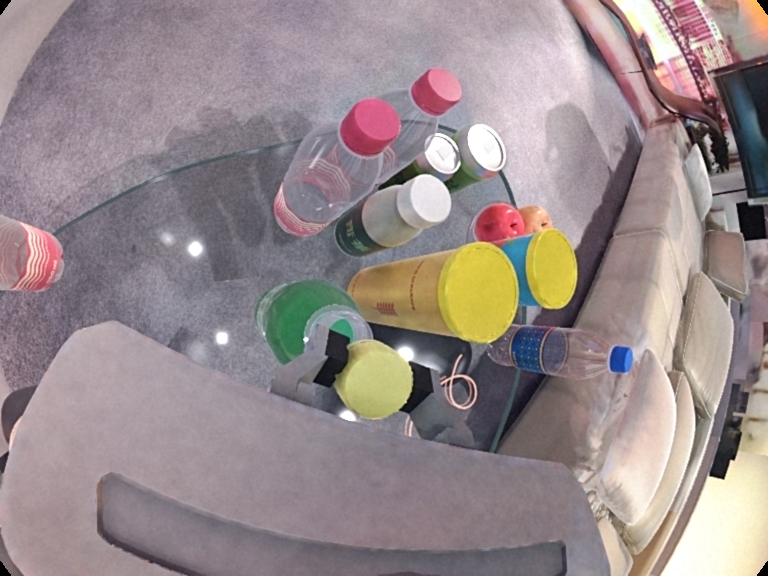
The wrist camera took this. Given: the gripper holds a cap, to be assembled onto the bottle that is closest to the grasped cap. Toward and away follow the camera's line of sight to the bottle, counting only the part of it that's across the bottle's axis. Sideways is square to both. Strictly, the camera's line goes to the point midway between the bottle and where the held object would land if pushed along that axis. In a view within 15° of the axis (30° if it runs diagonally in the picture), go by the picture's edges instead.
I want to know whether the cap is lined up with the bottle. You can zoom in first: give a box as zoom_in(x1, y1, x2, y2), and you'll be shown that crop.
zoom_in(260, 240, 460, 440)
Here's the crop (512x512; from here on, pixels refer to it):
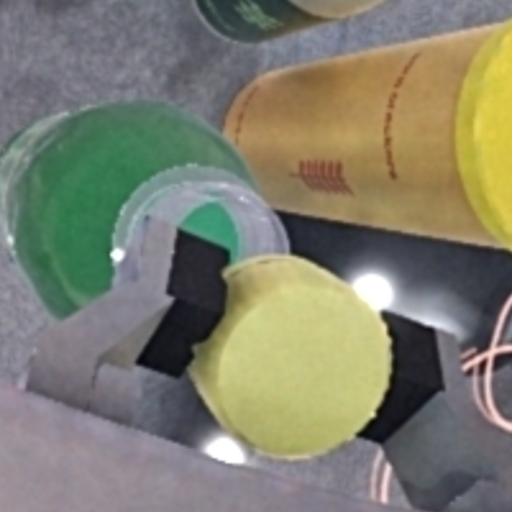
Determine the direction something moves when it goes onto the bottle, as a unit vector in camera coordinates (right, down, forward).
[-0.43, 0.03, 0.90]
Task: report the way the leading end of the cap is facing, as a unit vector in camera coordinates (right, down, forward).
[-0.31, 0.00, 0.95]
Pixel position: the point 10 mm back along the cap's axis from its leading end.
(288,357)
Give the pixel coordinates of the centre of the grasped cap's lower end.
(272,342)
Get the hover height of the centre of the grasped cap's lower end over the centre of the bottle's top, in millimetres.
6.2
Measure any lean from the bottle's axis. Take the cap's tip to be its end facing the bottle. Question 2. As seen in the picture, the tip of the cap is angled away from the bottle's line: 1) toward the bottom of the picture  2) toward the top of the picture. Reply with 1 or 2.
2
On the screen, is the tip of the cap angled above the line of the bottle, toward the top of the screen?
Yes
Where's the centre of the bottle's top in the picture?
(224,260)
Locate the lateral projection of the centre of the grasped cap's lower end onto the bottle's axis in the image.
(236,265)
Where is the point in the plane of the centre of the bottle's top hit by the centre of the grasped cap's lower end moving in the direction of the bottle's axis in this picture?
(259,334)
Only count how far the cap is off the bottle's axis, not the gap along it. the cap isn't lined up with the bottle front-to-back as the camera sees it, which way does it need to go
forward, toward the camera
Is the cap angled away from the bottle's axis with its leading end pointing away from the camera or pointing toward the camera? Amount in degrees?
6° away
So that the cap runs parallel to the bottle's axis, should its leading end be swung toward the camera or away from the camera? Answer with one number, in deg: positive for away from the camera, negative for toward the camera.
-6
